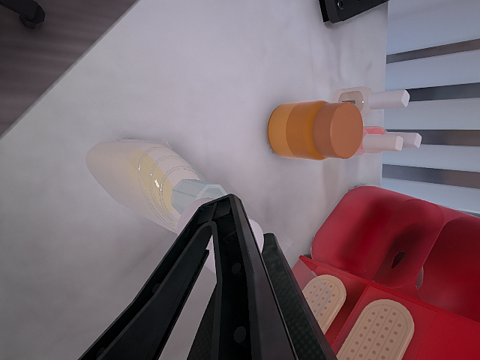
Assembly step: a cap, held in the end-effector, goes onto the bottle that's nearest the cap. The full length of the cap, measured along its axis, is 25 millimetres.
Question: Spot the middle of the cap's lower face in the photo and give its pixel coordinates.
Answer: (203, 225)
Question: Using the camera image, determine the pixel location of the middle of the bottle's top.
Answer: (212, 204)
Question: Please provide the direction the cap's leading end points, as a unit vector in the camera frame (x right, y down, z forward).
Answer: [-0.58, -0.20, 0.79]
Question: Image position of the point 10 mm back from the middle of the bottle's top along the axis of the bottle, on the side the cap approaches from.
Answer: (227, 208)
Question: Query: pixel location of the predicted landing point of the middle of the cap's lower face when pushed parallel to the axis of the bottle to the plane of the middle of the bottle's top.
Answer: (193, 221)
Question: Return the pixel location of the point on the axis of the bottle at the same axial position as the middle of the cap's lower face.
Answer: (222, 207)
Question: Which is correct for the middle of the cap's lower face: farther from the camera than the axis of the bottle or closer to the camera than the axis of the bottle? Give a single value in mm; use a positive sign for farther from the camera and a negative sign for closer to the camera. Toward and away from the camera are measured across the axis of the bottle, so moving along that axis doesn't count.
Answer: -6
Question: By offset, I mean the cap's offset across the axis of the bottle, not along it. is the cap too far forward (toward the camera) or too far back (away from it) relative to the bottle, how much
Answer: too far forward, 6 mm
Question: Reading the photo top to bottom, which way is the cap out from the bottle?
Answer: Toward the bottom
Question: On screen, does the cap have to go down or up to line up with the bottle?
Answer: Up
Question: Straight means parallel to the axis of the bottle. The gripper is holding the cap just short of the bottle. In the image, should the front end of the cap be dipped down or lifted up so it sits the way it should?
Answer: down
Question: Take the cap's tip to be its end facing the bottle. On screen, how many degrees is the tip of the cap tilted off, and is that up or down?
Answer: 5.4°, up
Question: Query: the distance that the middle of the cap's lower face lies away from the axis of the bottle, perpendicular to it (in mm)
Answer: 10
